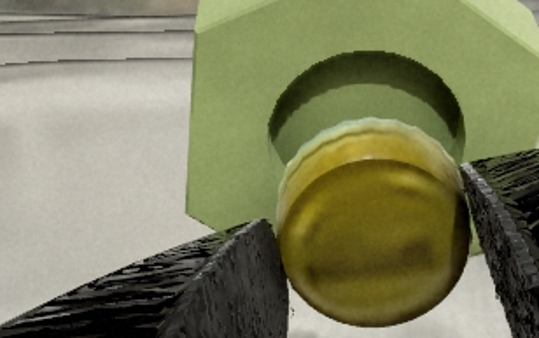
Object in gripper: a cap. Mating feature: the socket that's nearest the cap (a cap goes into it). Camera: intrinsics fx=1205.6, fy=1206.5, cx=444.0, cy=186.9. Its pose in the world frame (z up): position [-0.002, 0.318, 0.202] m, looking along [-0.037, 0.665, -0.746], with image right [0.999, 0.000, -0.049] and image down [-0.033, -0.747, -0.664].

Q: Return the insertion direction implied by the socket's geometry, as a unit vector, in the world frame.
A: [-0.13, 0.95, -0.30]

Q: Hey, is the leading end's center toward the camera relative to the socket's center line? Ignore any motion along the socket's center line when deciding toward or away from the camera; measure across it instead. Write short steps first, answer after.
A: Leading end at (371, 205), socket at (367, 141)
Gap along the axis ≈ 17.3 mm
Pushed straight in, it lands at (365, 150)
Its miss has a component of 8.5 px away from the camera
Scale that way ≈ 5.44 px/mm
Offset = 8.5 / 5.44 = 1.6 mm
Answer: no

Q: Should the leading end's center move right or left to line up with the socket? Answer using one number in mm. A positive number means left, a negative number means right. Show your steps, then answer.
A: Leading end at (371, 205), socket at (367, 141)
Gap along the axis ≈ 17.3 mm
Pushed straight in, it lands at (365, 150)
Its miss has a component of 2.8 px left
Scale that way ≈ 6.19 px/mm
Offset = 2.8 / 6.19 = 0.5 mm
Answer: -0.5

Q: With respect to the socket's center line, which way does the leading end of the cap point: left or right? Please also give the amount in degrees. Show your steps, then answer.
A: Leading end at (371, 205)
10 mm back along its center line: (374, 234)
If it were straight, that would be at (375, 241)
The difference has a component of 0.3 px left
At about 7.02 px/mm, that's 0.3 / 7.02 = 0.0 mm
Its tail end leans asin(0.0 / 10) = 0° that way
Answer: 0°

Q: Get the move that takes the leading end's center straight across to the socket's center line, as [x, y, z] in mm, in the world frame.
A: [0.4, 0.5, 1.5]

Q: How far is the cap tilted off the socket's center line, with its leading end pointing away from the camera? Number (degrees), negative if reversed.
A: 6

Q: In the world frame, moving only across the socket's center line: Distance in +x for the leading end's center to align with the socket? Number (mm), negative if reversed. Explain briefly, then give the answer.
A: Move right ≈ 0.4 mm, along [0.99, 0.13, -0.02]
Move away from the camera ≈ -1.6 mm, along [0.02, -0.30, -0.95]
x: 0.4 × 0.99 + -1.6 × 0.02 = 0.4 mm
Answer: 0.4

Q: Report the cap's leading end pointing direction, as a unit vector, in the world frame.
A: [-0.12, 0.91, -0.40]

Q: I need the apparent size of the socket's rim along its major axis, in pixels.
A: 200 px

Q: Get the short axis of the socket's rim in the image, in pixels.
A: 175 px

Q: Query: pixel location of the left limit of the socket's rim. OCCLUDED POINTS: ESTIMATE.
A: (267, 153)

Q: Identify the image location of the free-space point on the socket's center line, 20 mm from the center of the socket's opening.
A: (374, 205)

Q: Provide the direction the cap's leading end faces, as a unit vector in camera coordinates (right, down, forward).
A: [-0.10, -0.41, 0.91]

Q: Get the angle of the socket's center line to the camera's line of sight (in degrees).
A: 28°

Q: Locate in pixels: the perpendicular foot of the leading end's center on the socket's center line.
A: (373, 196)
